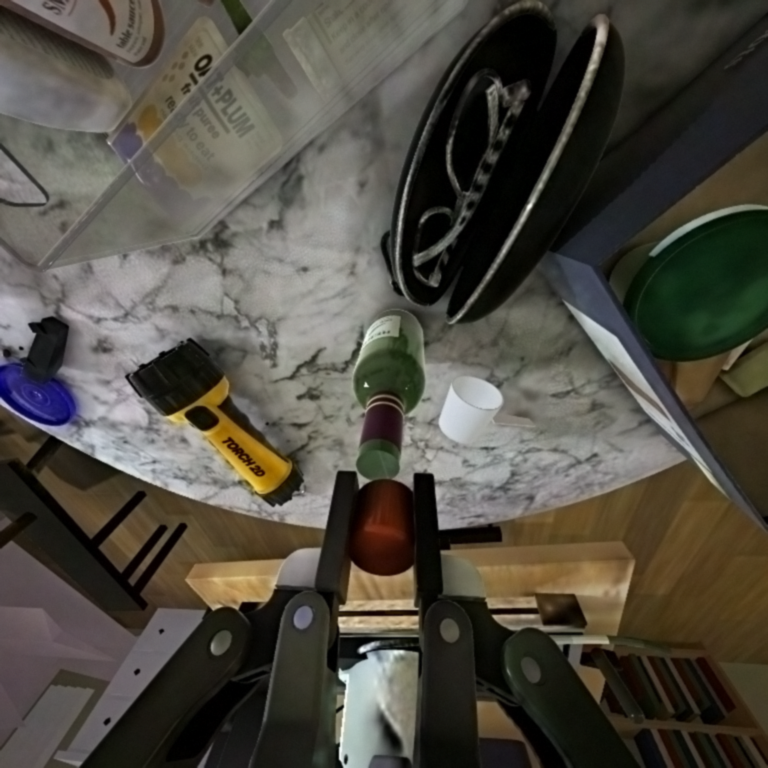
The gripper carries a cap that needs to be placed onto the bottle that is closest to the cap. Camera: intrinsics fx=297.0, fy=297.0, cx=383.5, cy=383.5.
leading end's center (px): (386, 502)
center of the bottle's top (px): (377, 466)
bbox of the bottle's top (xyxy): [355, 450, 399, 481]
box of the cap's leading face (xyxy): [356, 478, 416, 525]
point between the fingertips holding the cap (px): (386, 485)
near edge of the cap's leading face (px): (389, 478)
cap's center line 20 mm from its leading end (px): (382, 548)
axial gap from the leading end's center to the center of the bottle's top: 22.6 mm
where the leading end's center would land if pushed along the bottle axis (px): (389, 460)
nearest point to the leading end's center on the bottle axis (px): (372, 509)
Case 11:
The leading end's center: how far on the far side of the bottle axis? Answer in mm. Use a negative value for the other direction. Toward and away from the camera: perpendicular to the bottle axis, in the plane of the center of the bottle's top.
-5.0
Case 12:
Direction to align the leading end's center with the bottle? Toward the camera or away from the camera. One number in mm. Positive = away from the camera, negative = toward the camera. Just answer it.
5.0
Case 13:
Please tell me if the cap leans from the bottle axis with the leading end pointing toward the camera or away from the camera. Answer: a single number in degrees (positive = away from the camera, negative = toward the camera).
8
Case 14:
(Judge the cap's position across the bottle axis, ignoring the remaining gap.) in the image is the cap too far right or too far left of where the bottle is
too far right
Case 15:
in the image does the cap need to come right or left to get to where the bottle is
left
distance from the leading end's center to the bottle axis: 7.2 mm
